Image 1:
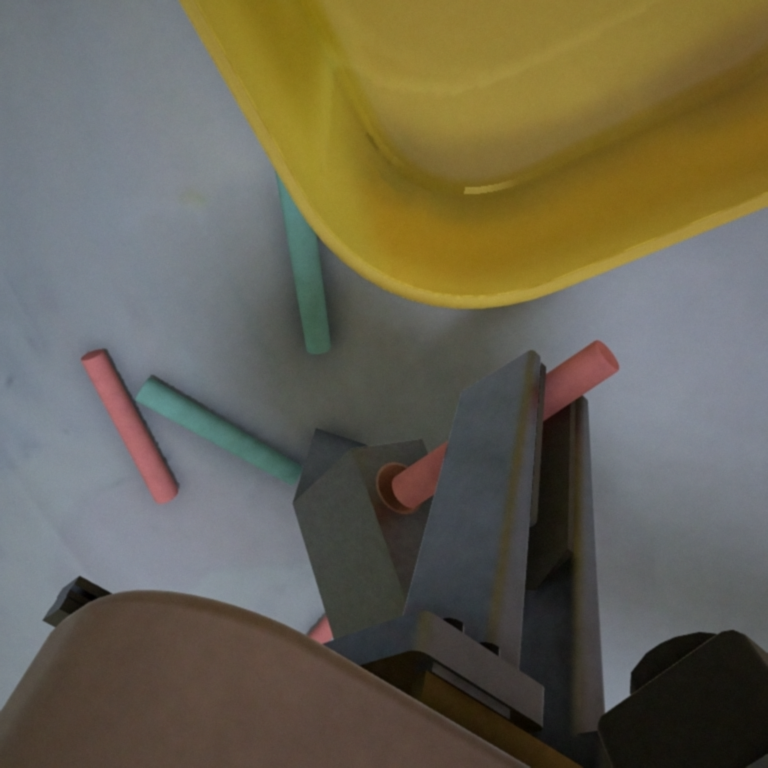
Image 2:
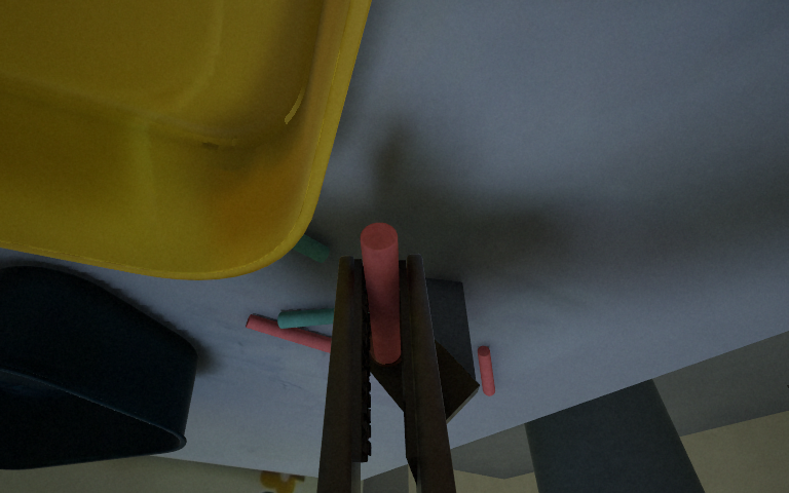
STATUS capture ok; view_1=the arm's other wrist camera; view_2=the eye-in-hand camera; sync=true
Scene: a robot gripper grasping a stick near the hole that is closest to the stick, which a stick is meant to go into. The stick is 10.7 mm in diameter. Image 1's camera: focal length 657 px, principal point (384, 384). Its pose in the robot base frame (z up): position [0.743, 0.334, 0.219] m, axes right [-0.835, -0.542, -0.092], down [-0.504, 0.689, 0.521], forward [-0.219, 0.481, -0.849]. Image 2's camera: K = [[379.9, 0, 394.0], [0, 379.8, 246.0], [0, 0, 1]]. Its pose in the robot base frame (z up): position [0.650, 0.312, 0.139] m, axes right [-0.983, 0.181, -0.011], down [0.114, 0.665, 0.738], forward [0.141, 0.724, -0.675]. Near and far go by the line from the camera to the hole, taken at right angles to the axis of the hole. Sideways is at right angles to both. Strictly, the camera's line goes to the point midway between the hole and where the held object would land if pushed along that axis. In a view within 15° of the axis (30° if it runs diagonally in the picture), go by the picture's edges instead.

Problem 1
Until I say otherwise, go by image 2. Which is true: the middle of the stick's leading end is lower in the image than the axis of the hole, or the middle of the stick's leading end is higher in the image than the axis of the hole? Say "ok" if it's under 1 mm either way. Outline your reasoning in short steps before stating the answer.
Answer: Leading end at (387, 350), hole at (387, 345)
Gap along the axis ≈ 2.9 mm
Pushed straight in, it lands at (389, 351)
Its miss has a component of 6.7 px down in the image
Scale that way ≈ 2.53 px/mm
Offset = 6.7 / 2.53 = 2.6 mm
Final answer: Lower
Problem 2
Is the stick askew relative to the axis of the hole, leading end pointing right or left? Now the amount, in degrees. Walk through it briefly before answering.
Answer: Leading end at (387, 350)
50 mm back along its center line: (382, 285)
If it were straight, that would be at (353, 322)
The difference has a component of 26.9 px right
At about 3.43 px/mm, that's 26.9 / 3.43 = 7.8 mm
Its back end leans asin(7.8 / 50) = 9° that way, so its leading end points left
Final answer: Left, 9°
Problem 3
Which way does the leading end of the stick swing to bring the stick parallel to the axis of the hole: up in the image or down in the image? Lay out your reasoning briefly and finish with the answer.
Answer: Leading end at (387, 350)
50 mm back along its center line: (382, 285)
If it were straight, that would be at (353, 322)
The difference has a component of 37.3 px up in the image
At about 3.42 px/mm, that's 37.3 / 3.42 = 10.9 mm
Its back end leans asin(10.9 / 50) = 13° that way, so its leading end points down in the image
Final answer: Up
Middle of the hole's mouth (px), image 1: (400, 487)
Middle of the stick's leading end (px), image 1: (404, 492)
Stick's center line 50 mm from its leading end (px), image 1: (534, 404)
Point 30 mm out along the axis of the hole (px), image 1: (455, 445)
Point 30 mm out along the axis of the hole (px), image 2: (370, 329)
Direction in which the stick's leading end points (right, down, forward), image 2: [0.01, 0.60, 0.80]
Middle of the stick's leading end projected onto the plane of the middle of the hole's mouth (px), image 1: (399, 495)
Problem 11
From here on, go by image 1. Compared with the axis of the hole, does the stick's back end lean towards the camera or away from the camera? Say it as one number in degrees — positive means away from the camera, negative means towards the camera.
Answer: 15
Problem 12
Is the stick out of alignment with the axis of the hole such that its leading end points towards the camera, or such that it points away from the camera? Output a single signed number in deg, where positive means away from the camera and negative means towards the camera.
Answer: -15
